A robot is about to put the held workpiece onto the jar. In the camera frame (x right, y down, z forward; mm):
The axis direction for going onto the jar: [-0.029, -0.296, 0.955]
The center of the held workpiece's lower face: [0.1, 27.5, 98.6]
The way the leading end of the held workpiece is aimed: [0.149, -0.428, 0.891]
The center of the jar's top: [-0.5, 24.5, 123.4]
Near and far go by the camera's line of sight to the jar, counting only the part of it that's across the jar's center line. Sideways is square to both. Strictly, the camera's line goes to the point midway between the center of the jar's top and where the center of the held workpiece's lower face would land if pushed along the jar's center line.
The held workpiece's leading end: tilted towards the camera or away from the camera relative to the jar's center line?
towards
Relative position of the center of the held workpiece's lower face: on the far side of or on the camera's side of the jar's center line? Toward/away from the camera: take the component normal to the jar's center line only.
camera's side
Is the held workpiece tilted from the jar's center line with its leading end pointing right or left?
right
